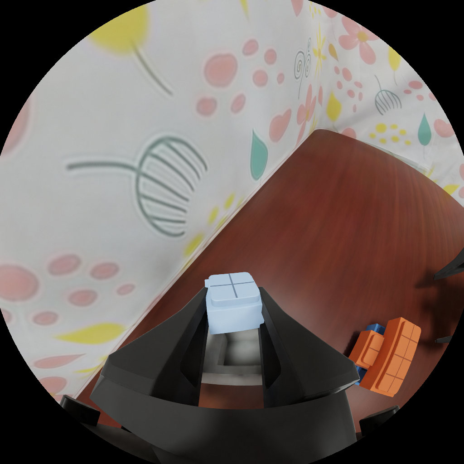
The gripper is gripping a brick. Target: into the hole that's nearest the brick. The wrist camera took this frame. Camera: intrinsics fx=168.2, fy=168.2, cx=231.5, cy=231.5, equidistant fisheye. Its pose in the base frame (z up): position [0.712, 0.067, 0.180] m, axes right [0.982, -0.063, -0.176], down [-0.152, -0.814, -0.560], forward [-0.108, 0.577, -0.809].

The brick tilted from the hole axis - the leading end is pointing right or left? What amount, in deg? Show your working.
Leading end at (232, 313)
20 mm back along its center line: (232, 289)
If it were straight, that would be at (226, 290)
The difference has a component of 5.8 px right
At about 1.7 px/mm, that's 5.8 / 1.7 = 3.4 mm
Its rear end leans asin(3.4 / 20) = 10° that way, so its leading end points left
Answer: Left, 10°
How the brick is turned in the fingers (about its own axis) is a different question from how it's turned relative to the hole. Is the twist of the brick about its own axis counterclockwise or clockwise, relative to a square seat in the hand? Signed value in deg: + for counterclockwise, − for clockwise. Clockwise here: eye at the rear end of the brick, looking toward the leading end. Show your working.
Across its leading end, its midline runs from (208, 316) to (256, 310)
Square in the fingers, that would run from (208, 313) to (257, 313)
So it's rolled about 12° counterclockwise
Answer: 12
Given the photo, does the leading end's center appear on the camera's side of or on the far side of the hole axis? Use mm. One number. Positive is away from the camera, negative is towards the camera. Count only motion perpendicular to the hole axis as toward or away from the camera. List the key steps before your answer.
Leading end at (232, 313), hole at (243, 346)
Gap along the axis ≈ 27.6 mm
Pushed straight in, it lands at (239, 338)
Its miss has a component of 9.2 px away from the camera
Scale that way ≈ 1.03 px/mm
Offset = 9.2 / 1.03 = 8.9 mm
Answer: 8.9
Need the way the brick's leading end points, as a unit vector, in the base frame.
[-0.17, -0.62, -0.76]
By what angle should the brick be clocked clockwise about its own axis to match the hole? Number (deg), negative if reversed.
17
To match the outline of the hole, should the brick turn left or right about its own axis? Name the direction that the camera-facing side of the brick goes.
Left
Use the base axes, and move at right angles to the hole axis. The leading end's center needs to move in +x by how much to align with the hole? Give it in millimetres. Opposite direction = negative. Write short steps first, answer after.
Move right ≈ 1.4 mm, along [0.98, 0.17, -0.13]
Move away from the camera ≈ -8.9 mm, along [-0.22, 0.77, -0.61]
x: 1.4 × 0.98 + -8.9 × -0.22 = 3.3 mm
Answer: 3.3
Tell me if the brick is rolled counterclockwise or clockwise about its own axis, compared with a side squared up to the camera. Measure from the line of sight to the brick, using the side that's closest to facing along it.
Counterclockwise
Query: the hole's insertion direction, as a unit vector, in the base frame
[0.00, -0.62, -0.78]
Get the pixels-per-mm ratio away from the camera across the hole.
1.1
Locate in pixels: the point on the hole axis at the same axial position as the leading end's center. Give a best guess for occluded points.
(237, 322)
